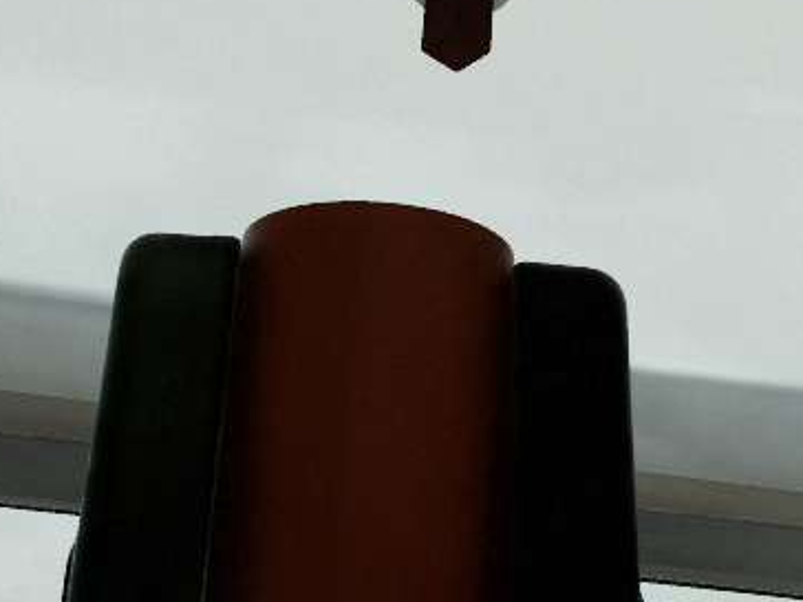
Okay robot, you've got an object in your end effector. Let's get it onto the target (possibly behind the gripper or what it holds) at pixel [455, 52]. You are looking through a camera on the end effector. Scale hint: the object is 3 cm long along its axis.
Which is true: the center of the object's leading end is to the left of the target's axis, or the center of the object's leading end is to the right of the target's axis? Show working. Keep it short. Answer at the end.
Leading end at [377, 248], target at [455, 52]
Gap along the axis ≈ 11.8 mm
Pushed straight on, it lands at [391, 106]
Its miss has a component of 59.1 px to the left
Scale that way ≈ 14.49 px/mm
Offset = 59.1 / 14.49 = 4.1 mm
So: Left
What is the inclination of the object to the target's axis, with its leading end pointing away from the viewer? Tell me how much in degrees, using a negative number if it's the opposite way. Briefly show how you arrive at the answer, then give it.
If it were straight, the object would be seen about 58° from end-on
It's seen about 71° from end-on
Its tail end leans 71 - 58 = 13° away from the viewer, so its leading end points toward the viewer
So: -13
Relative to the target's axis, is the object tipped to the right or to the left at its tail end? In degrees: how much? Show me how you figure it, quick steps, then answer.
Leading end at [377, 248]
20 mm back along its center line: [356, 558]
If it were straight, that would be at [350, 536]
The difference has a component of 6.7 px to the right
At about 16.68 px/mm, that's 6.7 / 16.68 = 0.4 mm
Its tail end leans asin(0.4 / 20) = 1° that way, so its leading end points to the left
So: Right, 1°
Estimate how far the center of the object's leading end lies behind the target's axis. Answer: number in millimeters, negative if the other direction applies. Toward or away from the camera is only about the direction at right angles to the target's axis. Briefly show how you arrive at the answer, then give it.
Leading end at [377, 248], target at [455, 52]
Gap along the axis ≈ 11.8 mm
Pushed straight on, it lands at [391, 106]
Its miss has a component of 58.9 px away from the viewer
Scale that way ≈ 8.91 px/mm
Offset = 58.9 / 8.91 = 6.6 mm
So: 6.6
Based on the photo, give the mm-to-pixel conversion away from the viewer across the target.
9.3
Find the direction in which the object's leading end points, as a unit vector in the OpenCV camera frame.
[0.07, -0.90, 0.43]
